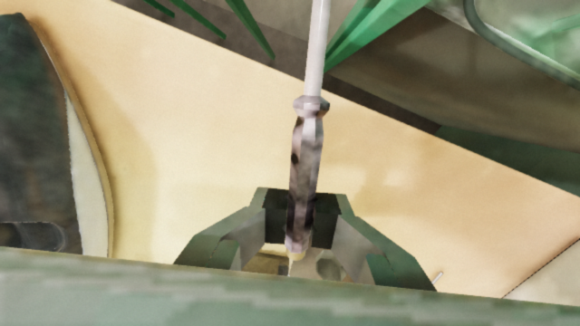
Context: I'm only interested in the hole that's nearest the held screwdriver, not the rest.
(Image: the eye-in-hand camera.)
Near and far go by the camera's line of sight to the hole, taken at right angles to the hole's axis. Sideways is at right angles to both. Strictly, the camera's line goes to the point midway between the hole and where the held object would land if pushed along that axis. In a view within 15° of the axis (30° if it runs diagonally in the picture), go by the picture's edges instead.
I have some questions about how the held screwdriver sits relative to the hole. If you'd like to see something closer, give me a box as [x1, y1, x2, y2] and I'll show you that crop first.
[210, 136, 400, 326]
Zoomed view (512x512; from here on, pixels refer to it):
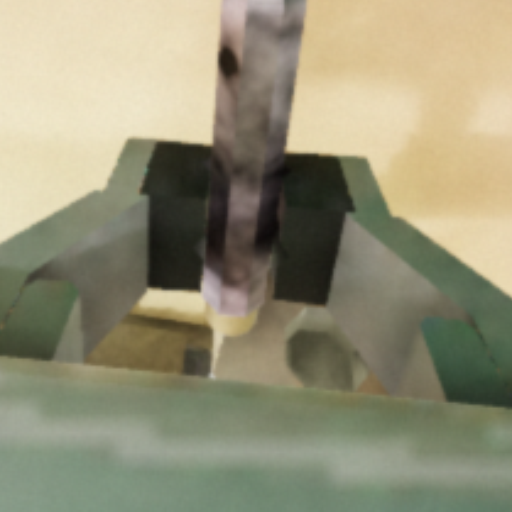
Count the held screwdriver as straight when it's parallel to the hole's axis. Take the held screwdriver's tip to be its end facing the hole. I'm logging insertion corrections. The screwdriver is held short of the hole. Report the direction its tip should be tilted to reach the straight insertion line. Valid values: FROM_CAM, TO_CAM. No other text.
FROM_CAM
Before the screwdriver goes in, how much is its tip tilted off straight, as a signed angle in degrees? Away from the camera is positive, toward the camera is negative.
-19.0°
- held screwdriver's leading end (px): (230, 314)
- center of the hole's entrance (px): (326, 349)
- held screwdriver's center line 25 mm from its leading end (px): (241, 209)
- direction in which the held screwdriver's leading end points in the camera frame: [-0.06, 0.91, 0.41]
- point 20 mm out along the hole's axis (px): (348, 308)
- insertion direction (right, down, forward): [-0.01, 0.72, 0.69]
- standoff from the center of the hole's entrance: 2.1 mm
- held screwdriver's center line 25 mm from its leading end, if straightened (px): (235, 253)
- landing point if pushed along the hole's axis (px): (230, 318)
